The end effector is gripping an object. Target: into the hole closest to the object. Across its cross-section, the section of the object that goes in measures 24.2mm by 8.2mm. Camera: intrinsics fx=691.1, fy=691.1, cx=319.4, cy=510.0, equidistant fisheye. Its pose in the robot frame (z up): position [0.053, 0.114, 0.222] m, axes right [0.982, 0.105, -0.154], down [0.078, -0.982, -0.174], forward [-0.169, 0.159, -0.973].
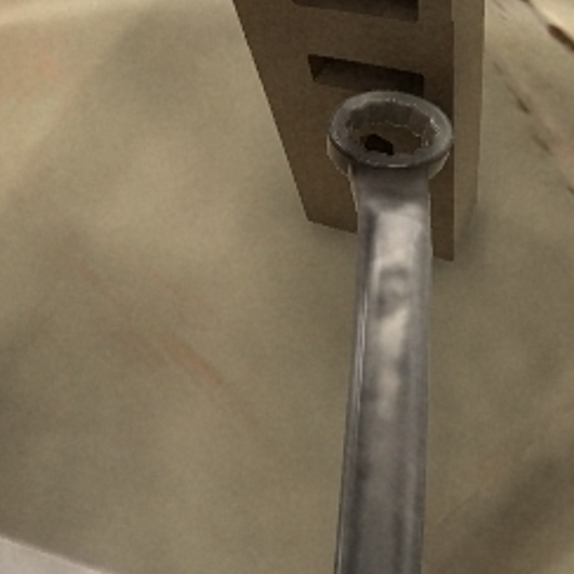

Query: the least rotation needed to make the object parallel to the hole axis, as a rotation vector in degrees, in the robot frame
[-5, 2, -19]

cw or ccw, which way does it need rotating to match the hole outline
ccw

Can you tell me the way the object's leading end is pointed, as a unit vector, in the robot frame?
[-0.03, 0.99, 0.10]

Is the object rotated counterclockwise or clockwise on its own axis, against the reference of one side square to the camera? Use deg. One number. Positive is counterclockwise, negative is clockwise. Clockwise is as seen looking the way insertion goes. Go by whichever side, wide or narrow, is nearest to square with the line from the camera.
-3

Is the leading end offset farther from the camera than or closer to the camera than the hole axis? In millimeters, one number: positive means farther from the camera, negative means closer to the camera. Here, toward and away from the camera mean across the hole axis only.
-2.9

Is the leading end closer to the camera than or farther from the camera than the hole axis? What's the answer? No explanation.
Closer

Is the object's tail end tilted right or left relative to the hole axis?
Right

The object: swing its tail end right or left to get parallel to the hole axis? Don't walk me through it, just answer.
Left

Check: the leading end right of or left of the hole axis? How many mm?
Right, 6.3 mm

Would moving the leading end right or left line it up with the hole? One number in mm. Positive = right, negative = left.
-6.3

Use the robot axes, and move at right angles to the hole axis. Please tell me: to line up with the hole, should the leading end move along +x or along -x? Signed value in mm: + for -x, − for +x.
6.6
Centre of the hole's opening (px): (366, 78)
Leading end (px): (389, 100)
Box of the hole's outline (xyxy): [306, 53, 425, 105]
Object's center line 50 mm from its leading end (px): (382, 328)
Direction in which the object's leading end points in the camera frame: [0.06, -1.00, 0.07]
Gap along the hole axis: 5.0 mm
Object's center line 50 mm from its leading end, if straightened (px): (287, 303)
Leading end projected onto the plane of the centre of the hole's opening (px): (397, 84)
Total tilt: 19°
